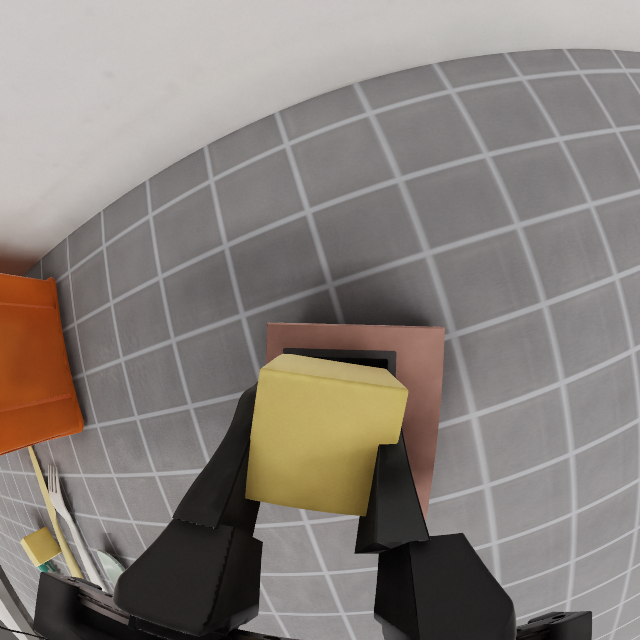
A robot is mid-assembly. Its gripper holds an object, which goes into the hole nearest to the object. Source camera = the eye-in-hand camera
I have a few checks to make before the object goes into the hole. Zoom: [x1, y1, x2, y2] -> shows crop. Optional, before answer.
[180, 280, 400, 500]
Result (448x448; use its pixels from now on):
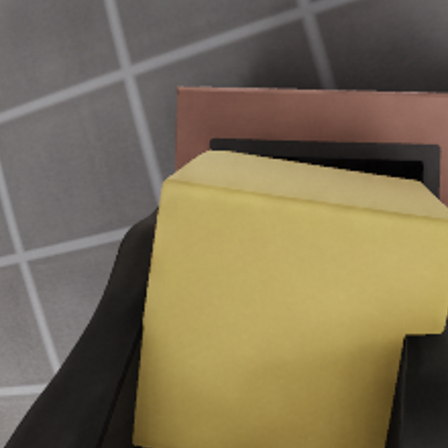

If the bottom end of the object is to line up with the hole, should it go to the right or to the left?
right

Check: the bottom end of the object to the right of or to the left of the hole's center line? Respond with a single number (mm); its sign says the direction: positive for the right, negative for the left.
-1.6

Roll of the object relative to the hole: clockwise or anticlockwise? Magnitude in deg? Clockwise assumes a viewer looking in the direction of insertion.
8 deg clockwise

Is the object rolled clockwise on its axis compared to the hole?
yes

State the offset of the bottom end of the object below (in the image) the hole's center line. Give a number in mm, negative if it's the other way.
-0.4
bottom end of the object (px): (296, 267)
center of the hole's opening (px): (317, 257)
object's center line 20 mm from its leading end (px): (292, 306)
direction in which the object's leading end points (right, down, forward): [0.05, 0.01, 1.00]
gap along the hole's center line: 8.9 mm
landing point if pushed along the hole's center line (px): (308, 255)
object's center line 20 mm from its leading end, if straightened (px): (262, 304)
